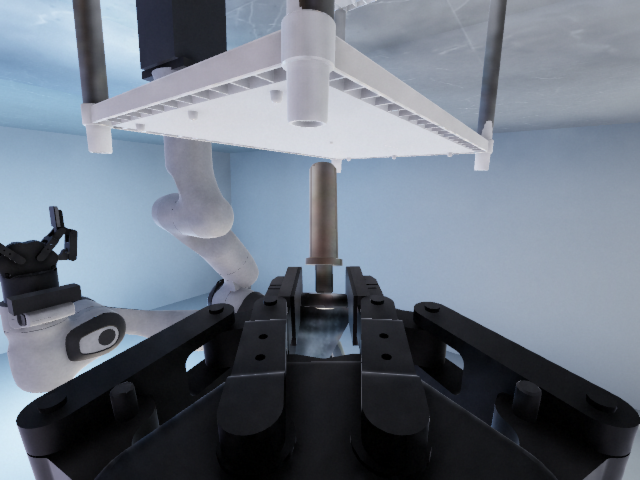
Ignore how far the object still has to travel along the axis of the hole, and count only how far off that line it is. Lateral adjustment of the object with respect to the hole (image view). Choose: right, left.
Left

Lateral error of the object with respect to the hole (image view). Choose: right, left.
Right

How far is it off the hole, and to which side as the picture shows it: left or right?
8 mm to the right

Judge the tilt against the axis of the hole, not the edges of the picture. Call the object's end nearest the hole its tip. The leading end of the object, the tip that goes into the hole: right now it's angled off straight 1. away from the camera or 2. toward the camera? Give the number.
1

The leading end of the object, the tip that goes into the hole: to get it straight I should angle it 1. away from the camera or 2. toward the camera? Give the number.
2
